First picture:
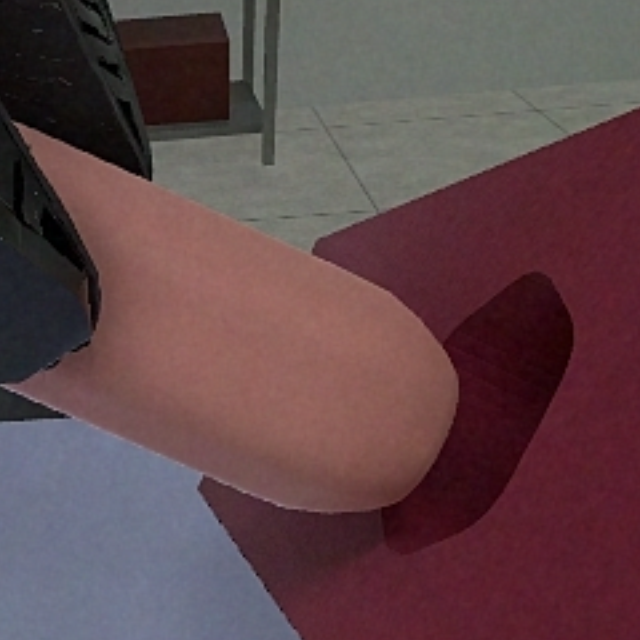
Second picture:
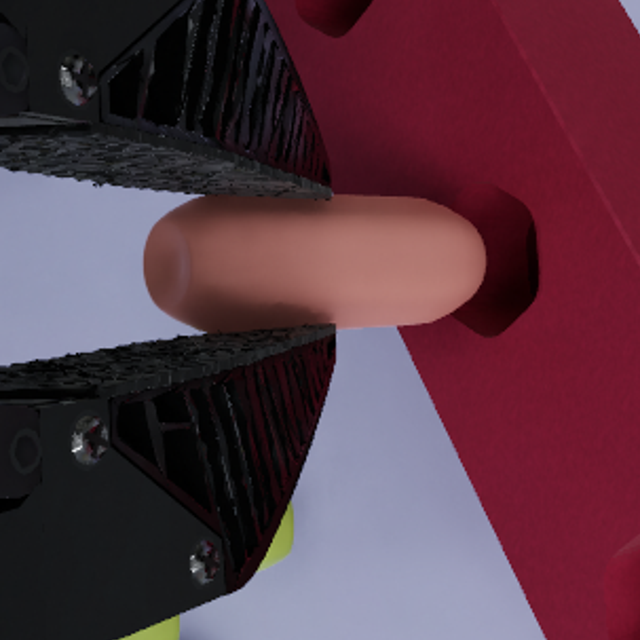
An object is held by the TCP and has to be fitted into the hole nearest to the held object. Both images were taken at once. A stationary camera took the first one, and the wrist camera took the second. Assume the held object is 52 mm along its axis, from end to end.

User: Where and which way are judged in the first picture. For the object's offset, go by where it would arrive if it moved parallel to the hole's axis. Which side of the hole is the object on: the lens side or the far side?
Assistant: the far side
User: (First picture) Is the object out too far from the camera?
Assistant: Yes
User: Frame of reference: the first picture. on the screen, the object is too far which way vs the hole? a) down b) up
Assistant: a
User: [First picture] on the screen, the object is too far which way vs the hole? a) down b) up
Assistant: a
